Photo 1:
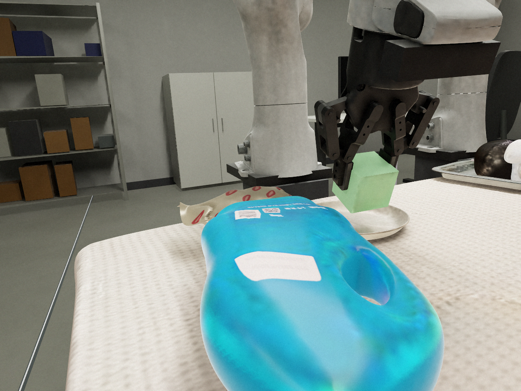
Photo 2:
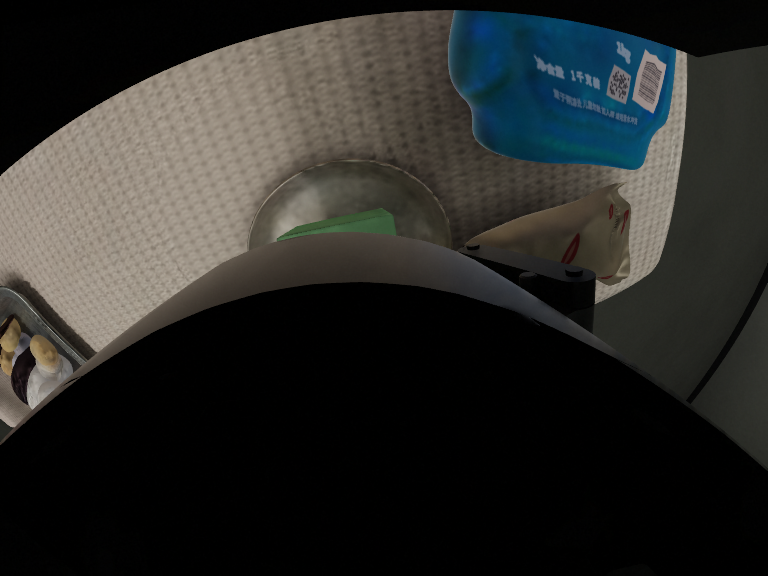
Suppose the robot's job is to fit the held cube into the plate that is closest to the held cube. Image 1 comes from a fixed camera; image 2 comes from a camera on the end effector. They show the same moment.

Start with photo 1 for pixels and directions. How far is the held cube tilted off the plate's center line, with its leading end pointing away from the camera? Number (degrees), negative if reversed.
+18
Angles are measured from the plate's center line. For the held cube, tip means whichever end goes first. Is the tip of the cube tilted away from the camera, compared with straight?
Yes
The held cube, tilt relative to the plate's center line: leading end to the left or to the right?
left
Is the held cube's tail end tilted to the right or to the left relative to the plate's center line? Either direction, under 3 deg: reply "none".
right
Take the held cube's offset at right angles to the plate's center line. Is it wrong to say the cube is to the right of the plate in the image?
No
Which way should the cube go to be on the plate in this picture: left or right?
left
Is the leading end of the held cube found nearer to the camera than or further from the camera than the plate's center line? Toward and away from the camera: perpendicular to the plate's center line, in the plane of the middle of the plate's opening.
nearer
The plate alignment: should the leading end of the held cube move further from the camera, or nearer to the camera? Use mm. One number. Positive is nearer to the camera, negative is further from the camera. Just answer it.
-16.3
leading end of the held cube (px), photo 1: (359,198)
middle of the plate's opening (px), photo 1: (351,214)
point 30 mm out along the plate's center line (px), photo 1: (351,191)
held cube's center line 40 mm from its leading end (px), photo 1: (365,170)
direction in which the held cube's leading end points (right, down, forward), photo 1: [-0.03, 0.83, 0.56]
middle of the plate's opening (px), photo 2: (351,262)
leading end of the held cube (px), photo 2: (347,258)
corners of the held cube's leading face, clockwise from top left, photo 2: (295,225), (383,207), (397,290), (314,307)
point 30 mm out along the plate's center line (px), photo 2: (353,289)
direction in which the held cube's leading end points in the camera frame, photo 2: [-0.10, -0.30, 0.95]
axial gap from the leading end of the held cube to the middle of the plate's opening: 25.3 mm
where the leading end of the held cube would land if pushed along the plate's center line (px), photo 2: (345,237)
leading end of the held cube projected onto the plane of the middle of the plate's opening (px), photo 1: (358,218)
